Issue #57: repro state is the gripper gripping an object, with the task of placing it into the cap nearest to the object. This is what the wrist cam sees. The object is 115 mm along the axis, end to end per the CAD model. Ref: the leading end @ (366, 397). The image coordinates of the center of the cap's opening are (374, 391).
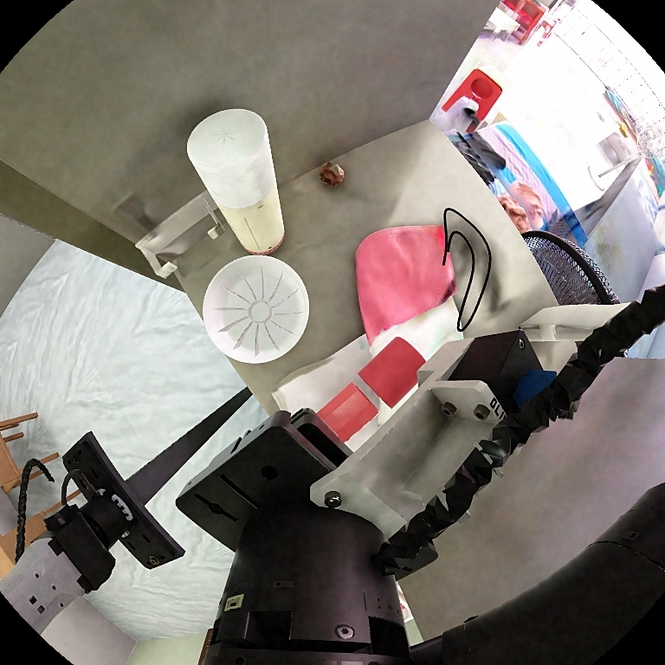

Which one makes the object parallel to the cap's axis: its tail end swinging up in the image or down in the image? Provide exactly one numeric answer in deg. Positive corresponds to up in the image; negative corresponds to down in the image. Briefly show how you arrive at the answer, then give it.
Leading end at (366, 397)
20 mm back along its center line: (343, 417)
If it were straight, that would be at (343, 418)
The difference has a component of 0.9 px up in the image
At about 1.51 px/mm, that's 0.9 / 1.51 = 0.6 mm
Its tail end leans asin(0.6 / 20) = 2° that way, so its leading end points down in the image
So: -2
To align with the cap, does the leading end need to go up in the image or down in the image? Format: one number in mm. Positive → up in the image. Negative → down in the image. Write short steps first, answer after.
Leading end at (366, 397), cap at (374, 391)
Gap along the axis ≈ 6.7 mm
Pushed straight in, it lands at (373, 390)
Its miss has a component of 1.0 px up in the image
Scale that way ≈ 1.5 px/mm
Offset = 1.0 / 1.5 = 0.7 mm
So: -0.7
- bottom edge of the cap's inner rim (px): (390, 408)
